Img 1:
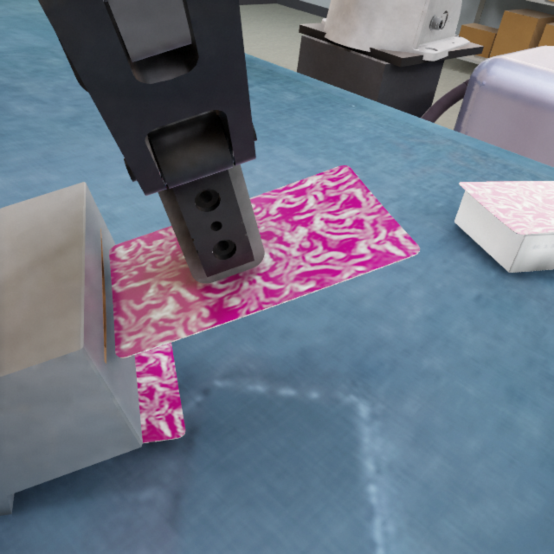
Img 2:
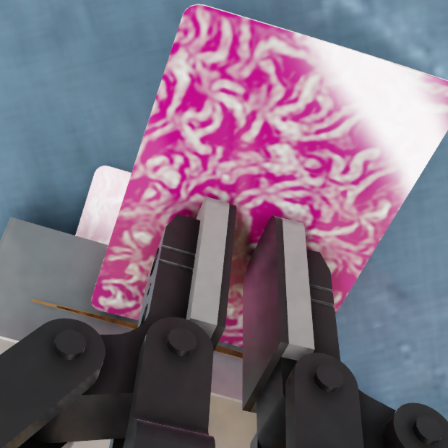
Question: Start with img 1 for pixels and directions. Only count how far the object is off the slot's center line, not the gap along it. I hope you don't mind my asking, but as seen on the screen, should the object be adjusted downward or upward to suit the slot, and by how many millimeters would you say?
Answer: Upward, 4.0 mm
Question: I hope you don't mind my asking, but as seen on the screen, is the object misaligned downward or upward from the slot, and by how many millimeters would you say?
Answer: Downward, 4.0 mm
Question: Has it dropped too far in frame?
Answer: Yes
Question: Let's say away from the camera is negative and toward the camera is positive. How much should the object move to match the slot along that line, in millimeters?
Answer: -5.9 mm
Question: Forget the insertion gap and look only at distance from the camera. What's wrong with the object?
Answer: Too close to the camera.
